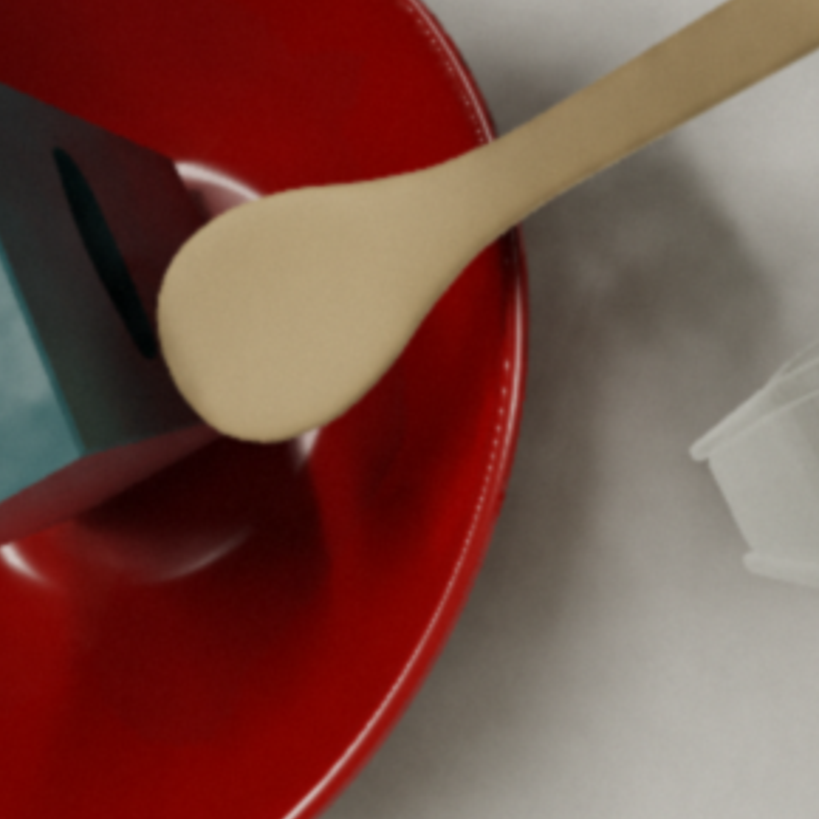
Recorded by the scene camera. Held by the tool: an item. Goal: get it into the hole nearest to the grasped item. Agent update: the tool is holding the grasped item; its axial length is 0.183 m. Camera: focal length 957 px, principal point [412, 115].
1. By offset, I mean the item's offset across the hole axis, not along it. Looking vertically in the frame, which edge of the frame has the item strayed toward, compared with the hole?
The bottom edge

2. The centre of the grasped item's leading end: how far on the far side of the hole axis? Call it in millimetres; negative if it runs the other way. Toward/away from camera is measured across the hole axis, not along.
-16

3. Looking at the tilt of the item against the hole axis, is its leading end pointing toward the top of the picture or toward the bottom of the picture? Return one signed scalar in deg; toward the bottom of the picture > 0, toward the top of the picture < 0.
+1
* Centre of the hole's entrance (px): [103, 250]
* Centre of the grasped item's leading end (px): [175, 373]
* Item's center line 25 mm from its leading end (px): [345, 273]
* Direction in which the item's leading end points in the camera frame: [-0.86, 0.51, 0.03]
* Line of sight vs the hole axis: 70 degrees
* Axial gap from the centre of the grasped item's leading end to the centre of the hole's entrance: 6 mm
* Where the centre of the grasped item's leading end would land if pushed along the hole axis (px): [131, 397]
